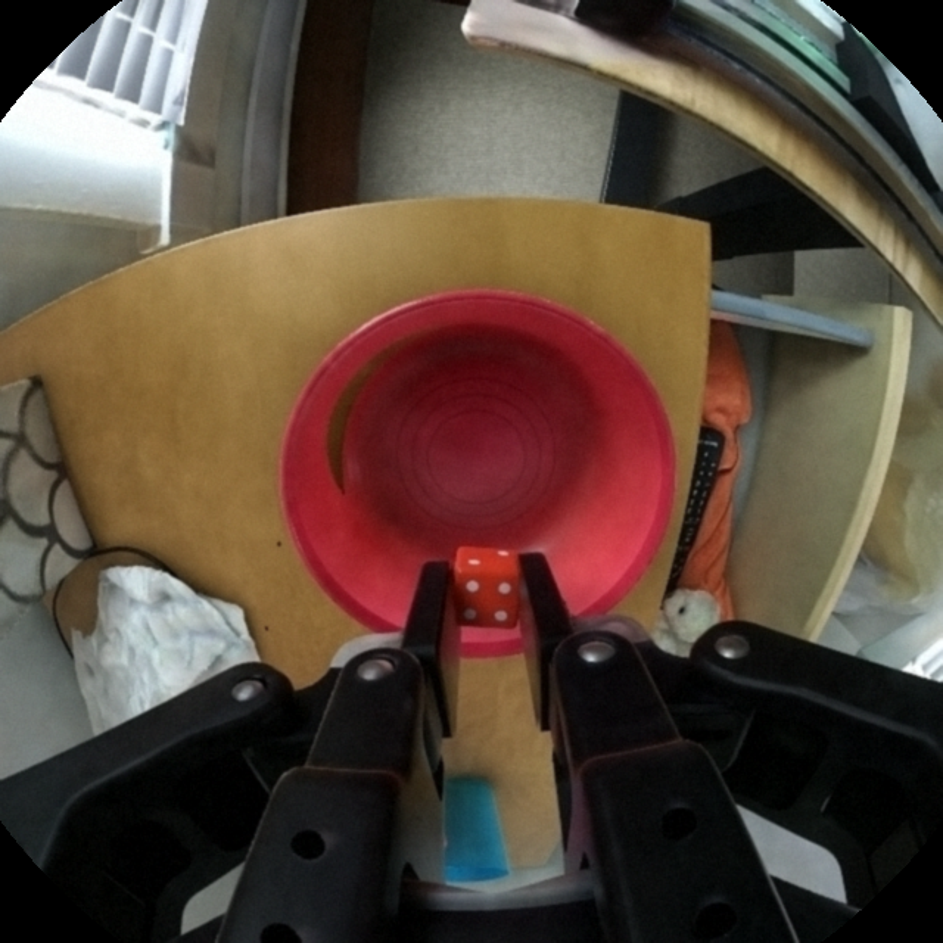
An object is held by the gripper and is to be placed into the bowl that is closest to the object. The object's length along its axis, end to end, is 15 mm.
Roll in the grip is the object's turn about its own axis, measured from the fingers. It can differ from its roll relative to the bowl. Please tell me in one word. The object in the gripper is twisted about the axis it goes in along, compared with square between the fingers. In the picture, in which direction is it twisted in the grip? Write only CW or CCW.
CW
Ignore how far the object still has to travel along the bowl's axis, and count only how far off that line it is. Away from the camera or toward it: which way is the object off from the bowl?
away
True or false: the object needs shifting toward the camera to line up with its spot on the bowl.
True
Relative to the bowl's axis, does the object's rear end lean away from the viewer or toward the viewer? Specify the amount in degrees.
toward, 13°
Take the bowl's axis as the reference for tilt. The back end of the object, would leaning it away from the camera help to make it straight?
Yes
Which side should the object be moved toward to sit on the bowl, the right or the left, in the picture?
right
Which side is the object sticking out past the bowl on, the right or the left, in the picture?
left
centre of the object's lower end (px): (485, 574)
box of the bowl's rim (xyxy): [286, 298, 669, 652]
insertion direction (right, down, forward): [-0.03, -0.38, 0.93]
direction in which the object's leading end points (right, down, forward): [0.01, -0.15, 0.99]
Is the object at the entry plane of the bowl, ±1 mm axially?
no
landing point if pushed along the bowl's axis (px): (481, 537)
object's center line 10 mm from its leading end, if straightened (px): (488, 599)
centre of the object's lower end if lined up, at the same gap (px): (487, 547)
